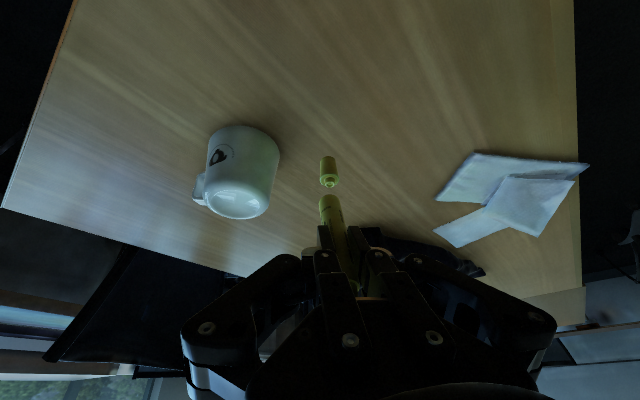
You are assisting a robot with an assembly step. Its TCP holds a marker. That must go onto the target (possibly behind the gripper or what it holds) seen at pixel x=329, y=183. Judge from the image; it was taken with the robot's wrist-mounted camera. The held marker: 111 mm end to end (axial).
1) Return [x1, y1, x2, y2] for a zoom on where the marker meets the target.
[280, 150, 380, 250]
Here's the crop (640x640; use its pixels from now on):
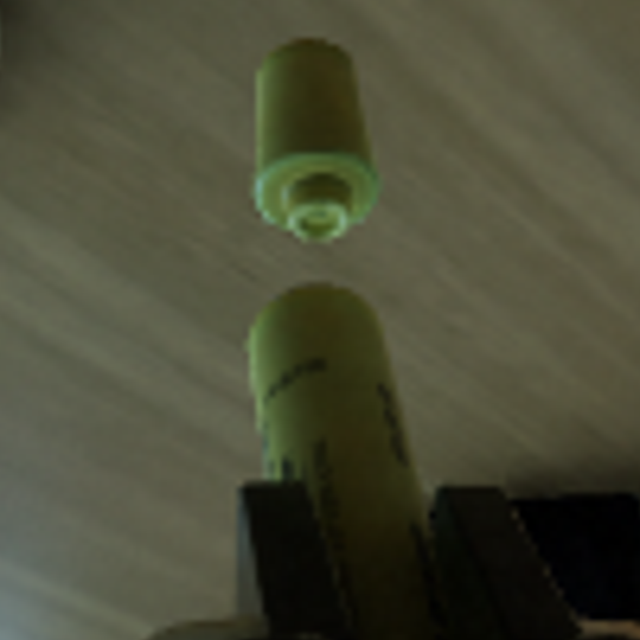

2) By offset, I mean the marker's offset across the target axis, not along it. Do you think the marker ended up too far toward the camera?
Yes

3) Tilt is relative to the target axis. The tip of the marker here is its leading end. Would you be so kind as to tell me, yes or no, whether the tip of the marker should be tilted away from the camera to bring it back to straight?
No

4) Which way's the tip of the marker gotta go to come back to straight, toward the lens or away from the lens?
Toward
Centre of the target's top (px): (319, 211)
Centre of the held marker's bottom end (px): (315, 337)
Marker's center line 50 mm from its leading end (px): (361, 580)
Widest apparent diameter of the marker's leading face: 135 px
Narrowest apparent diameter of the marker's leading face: 113 px
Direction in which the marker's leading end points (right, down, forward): [-0.07, -0.52, 0.85]
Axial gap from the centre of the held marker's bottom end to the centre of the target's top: 24.5 mm
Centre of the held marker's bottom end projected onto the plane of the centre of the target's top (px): (302, 199)
